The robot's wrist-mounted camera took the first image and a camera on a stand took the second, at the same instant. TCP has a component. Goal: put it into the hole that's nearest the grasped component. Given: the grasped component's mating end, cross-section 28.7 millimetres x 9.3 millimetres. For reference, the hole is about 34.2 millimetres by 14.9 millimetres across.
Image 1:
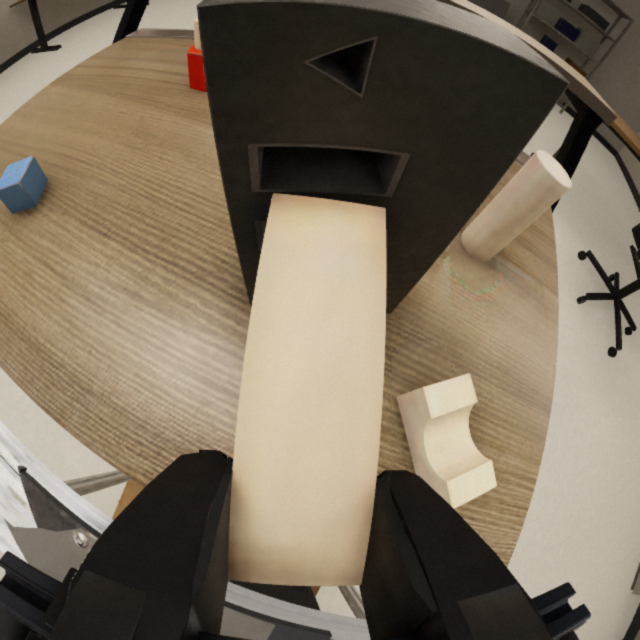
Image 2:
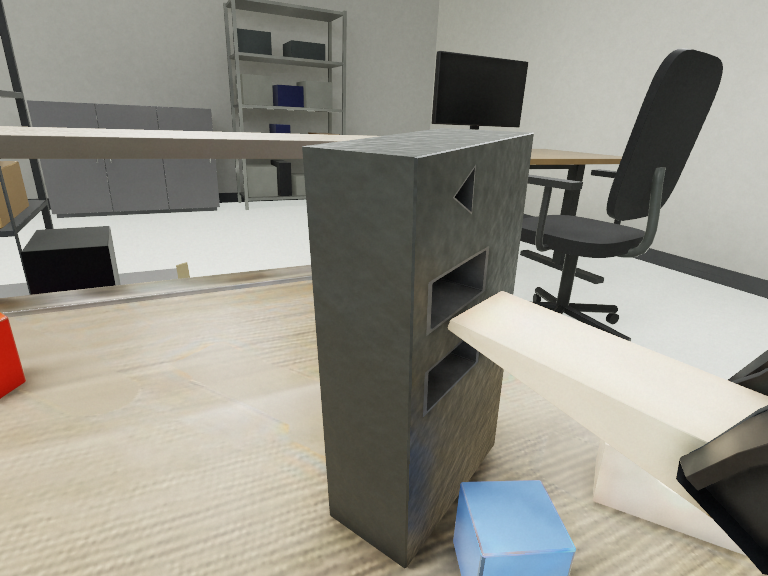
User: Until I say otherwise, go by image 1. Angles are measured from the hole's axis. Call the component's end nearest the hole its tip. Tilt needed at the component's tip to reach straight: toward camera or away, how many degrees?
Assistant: Away, 7°
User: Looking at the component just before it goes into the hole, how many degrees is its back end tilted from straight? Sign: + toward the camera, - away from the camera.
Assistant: -7°
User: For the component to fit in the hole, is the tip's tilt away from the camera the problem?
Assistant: No
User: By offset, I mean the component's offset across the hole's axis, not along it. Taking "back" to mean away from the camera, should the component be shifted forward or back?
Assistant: forward
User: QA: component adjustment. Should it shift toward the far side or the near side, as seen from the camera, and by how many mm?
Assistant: Near side, 6.0 mm
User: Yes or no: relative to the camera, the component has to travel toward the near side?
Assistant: Yes
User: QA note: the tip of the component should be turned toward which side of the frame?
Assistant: Left
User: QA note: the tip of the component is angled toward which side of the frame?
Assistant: Right
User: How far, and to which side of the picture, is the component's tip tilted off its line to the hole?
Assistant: 9° to the right
